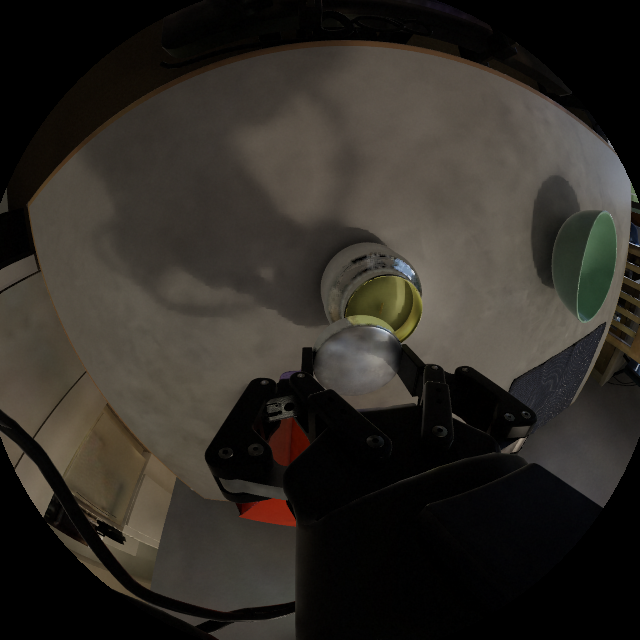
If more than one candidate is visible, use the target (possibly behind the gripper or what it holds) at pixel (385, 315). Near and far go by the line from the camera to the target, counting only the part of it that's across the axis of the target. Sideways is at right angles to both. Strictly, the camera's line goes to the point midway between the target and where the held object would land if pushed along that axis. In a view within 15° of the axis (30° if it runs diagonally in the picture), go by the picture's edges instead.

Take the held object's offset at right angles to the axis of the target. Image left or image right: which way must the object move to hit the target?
Image right
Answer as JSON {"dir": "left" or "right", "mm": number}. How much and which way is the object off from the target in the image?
{"dir": "left", "mm": 30.4}
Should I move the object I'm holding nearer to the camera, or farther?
I should move it nearer.
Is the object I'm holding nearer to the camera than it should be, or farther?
It's farther than it should be.
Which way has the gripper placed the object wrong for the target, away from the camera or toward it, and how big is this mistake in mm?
Away from the camera, 18.0 mm.
